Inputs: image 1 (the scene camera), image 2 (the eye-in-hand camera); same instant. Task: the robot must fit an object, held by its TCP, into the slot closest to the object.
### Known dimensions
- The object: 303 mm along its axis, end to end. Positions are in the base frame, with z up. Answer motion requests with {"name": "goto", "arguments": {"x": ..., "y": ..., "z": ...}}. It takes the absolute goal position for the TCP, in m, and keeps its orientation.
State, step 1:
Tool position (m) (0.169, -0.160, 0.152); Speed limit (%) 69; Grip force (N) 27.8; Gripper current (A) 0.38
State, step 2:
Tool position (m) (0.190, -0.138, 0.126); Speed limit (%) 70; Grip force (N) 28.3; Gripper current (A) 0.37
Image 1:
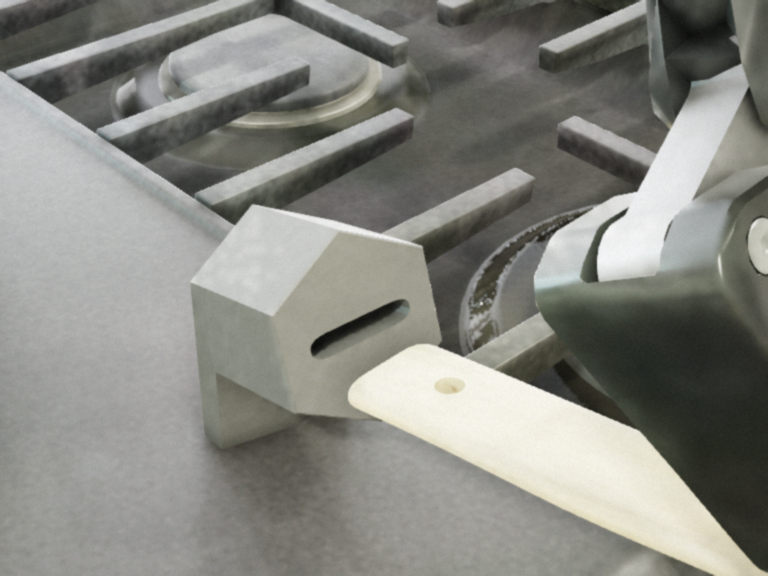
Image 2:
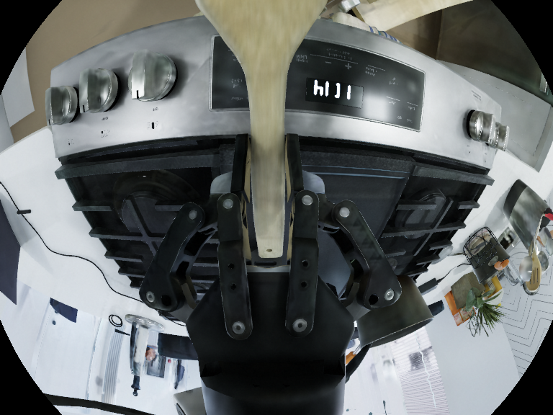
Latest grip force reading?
28.3 N
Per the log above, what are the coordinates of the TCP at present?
(0.190, -0.138, 0.126)
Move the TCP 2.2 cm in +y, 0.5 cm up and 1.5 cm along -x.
{"name": "goto", "arguments": {"x": 0.175, "y": -0.116, "z": 0.131}}
